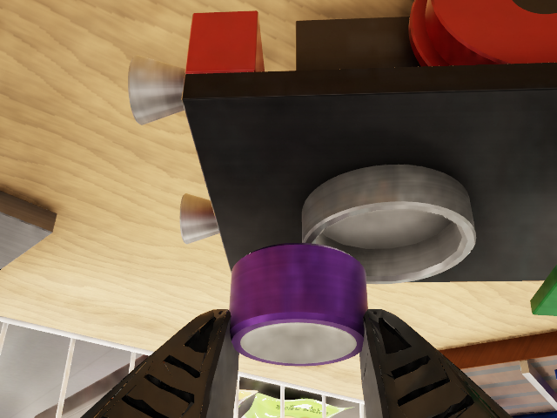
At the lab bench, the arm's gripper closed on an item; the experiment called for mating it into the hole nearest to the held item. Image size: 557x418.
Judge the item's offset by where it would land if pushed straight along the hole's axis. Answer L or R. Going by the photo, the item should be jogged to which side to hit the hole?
R
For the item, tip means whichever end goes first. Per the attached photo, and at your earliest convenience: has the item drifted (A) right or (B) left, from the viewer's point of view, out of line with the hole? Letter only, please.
B
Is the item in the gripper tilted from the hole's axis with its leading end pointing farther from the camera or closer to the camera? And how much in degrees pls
Farther, 1.0 degrees
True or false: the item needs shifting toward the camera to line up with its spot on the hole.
True
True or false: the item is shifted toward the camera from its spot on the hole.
False
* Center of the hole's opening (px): [387, 248]
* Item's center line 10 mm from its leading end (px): [298, 344]
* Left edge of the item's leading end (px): [232, 275]
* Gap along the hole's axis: 2.9 mm
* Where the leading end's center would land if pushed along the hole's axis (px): [298, 254]
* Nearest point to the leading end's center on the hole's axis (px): [389, 268]
